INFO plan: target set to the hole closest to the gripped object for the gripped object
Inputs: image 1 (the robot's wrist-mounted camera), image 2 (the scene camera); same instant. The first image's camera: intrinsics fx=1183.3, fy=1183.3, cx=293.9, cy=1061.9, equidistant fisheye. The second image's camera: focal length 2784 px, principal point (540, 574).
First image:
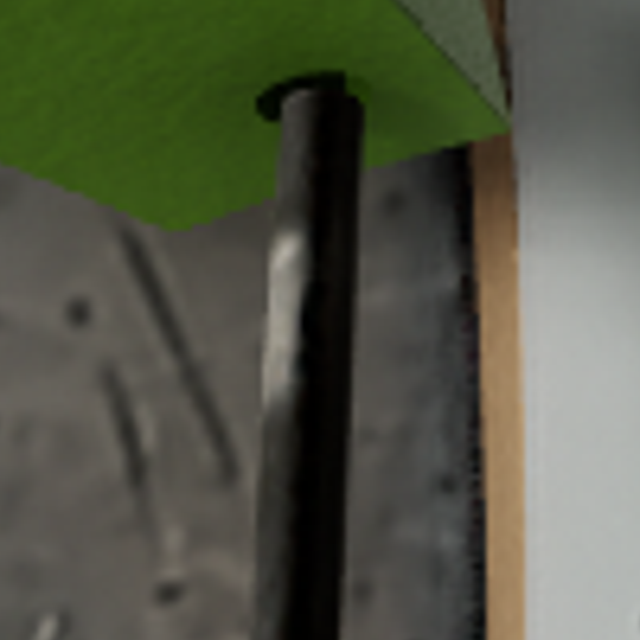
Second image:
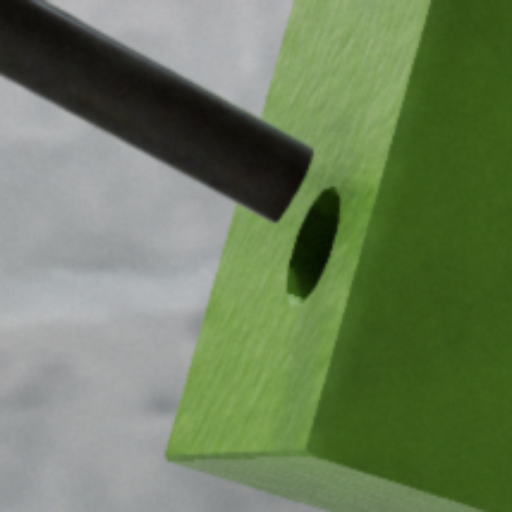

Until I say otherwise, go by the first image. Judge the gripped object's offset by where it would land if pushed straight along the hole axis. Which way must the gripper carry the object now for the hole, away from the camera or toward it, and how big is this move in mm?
Away from the camera, 4.2 mm.
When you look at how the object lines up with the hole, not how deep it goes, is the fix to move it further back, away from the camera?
Yes
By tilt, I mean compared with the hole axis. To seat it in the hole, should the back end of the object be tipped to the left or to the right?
right
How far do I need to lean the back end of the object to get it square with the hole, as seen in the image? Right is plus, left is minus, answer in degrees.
10°
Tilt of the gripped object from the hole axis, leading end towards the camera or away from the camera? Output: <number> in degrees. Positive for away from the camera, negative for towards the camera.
7
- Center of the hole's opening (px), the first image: (314, 99)
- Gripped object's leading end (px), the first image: (322, 109)
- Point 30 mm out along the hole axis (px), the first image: (367, 401)
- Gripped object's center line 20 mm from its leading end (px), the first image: (311, 307)
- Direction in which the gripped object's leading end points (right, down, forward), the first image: [0.05, -0.98, -0.19]
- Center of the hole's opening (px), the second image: (312, 246)
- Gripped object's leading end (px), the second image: (294, 186)
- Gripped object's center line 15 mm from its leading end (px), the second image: (126, 94)
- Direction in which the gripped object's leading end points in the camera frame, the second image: [0.86, 0.44, 0.26]
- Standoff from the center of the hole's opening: 3.5 mm
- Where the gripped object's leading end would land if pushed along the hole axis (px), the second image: (333, 200)
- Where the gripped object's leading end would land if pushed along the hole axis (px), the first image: (316, 77)
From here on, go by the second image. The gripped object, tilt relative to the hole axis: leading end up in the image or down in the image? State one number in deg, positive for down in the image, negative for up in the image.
9
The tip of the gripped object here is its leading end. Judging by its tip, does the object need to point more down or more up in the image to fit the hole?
up
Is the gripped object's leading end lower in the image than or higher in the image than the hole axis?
Higher
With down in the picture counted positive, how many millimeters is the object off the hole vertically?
-4.1 mm
